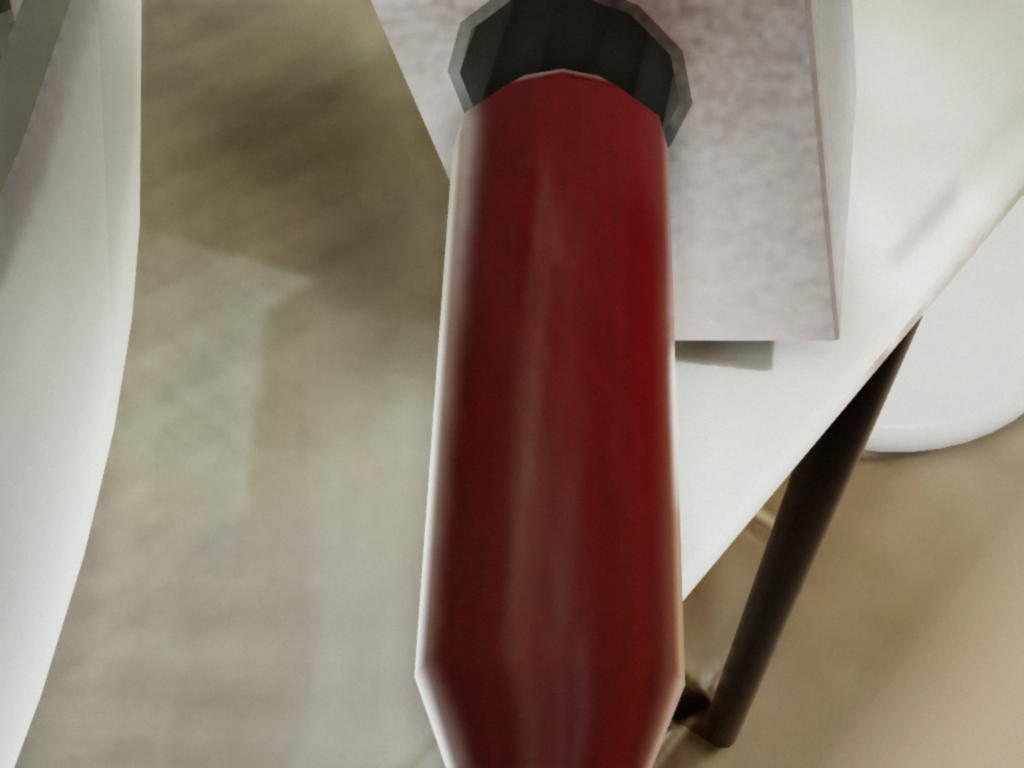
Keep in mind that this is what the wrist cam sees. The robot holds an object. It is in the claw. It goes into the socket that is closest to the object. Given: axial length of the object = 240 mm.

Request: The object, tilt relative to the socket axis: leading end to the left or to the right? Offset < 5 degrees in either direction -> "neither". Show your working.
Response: Leading end at [561, 117]
50 mm back along its center line: [550, 617]
If it were straight, that would be at [437, 576]
The difference has a component of 123.3 px to the right
At about 12.92 px/mm, that's 123.3 / 12.92 = 9.5 mm
Its back end leans asin(9.5 / 50) = 11° that way, so its leading end points to the left
So: Left
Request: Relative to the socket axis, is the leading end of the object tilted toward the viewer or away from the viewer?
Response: Toward
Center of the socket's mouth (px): [568, 86]
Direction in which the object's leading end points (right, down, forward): [0.04, -0.90, 0.44]
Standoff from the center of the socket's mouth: 1.6 mm
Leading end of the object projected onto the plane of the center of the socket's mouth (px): [563, 106]
